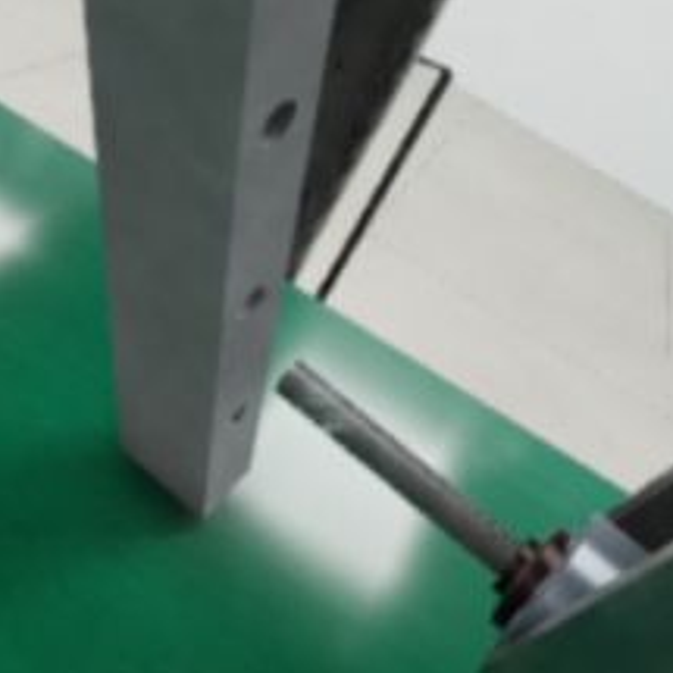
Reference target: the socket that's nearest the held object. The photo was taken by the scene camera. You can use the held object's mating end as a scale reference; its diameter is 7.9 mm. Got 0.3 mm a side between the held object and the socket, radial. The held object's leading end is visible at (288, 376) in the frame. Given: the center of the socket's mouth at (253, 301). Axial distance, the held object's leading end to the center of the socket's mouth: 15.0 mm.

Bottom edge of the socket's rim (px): (239, 319)
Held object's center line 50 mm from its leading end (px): (500, 551)
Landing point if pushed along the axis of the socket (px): (229, 329)
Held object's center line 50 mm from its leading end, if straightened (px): (502, 548)
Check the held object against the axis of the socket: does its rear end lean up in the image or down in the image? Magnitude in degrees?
Down, 0.8°
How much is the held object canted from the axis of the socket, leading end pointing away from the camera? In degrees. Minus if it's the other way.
0.9
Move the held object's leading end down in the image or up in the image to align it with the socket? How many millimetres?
Up, 6.9 mm
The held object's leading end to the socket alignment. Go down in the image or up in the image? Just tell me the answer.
Up
